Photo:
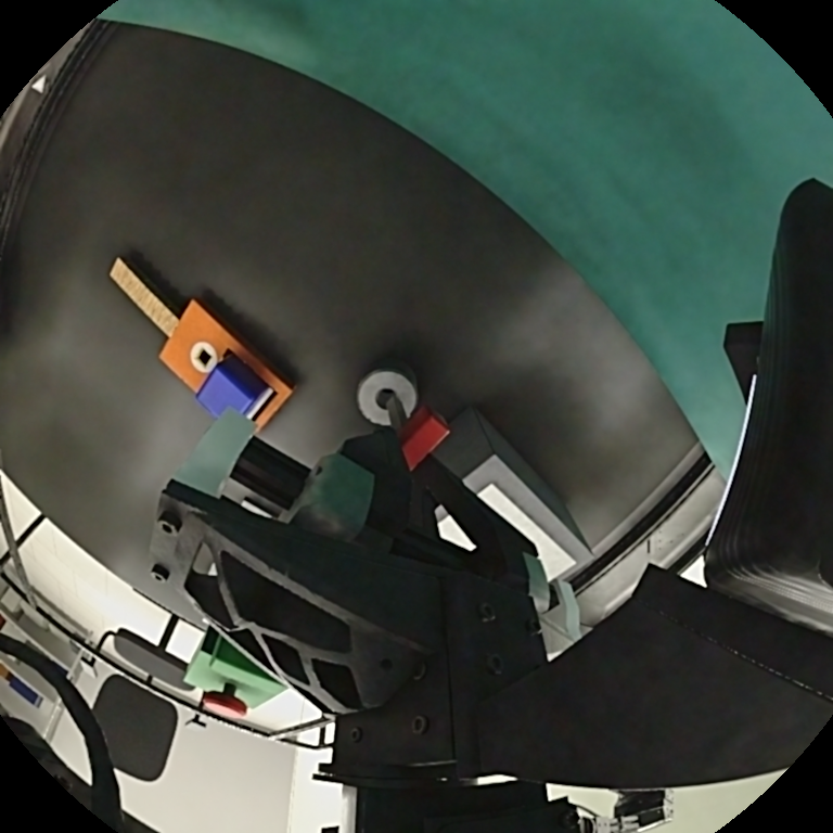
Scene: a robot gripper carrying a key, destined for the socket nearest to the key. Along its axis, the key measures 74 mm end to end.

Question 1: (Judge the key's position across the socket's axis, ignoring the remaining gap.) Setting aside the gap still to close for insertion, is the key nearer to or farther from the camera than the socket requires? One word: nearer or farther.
nearer
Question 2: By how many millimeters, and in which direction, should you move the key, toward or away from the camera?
3.8 mm away from the camera
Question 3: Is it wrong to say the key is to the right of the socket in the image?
No
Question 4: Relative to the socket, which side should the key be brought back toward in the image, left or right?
Left
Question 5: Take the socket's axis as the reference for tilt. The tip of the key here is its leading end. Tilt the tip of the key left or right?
Right
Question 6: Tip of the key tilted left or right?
Left
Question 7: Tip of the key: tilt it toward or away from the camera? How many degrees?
Toward, 3°
